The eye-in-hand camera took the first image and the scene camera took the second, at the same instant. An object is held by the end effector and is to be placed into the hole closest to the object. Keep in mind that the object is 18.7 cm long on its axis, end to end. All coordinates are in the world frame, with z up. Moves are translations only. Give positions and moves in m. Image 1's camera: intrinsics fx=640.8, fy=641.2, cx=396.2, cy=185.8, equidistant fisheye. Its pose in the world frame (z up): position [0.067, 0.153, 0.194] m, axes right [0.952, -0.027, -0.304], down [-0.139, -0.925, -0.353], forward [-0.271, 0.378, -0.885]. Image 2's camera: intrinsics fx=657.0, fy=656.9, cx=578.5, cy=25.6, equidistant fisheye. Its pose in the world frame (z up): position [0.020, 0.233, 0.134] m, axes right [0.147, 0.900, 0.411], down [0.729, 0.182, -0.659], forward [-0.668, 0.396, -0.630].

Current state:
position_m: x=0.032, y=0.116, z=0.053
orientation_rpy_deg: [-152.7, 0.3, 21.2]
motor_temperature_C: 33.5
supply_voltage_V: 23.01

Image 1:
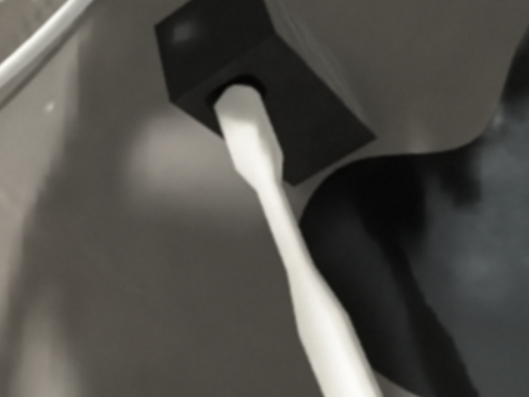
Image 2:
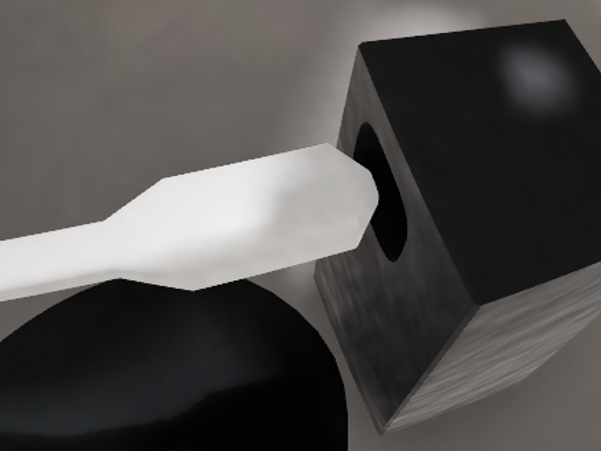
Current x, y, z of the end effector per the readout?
x=0.032, y=0.116, z=0.053
